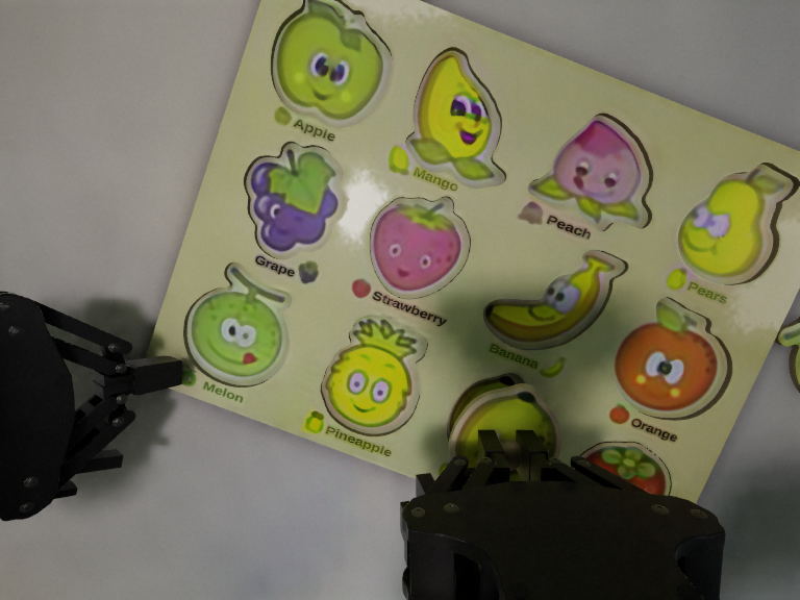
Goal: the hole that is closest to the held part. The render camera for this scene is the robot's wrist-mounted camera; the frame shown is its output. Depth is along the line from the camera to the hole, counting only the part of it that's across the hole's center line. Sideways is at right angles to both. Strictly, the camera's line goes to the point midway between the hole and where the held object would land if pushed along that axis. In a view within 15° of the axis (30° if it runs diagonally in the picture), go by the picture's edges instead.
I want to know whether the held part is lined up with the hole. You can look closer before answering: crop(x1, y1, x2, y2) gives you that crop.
crop(370, 320, 610, 560)
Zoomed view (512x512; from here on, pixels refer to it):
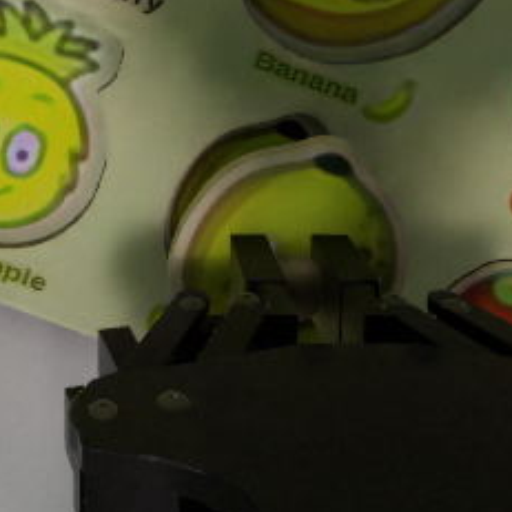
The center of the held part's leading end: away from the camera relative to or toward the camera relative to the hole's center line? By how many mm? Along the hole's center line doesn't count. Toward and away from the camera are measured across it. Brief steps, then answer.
Leading end at (284,259), hole at (267,226)
Gap along the axis ≈ 30.6 mm
Pushed straight in, it lands at (255,205)
Its miss has a component of 24.2 px toward the camera
Scale that way ≈ 3.93 px/mm
Offset = 24.2 / 3.93 = 6.2 mm
=> toward, 6.2 mm
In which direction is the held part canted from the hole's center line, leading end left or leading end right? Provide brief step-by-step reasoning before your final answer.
Leading end at (284,259)
10 mm back along its center line: (295,285)
If it were straight, that would be at (296,281)
The difference has a component of 2.7 px left
At about 4.98 px/mm, that's 2.7 / 4.98 = 0.5 mm
Its back end leans asin(0.5 / 10) = 3° that way, so its leading end points right
=> right
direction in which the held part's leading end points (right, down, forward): [0.02, -0.19, 0.98]
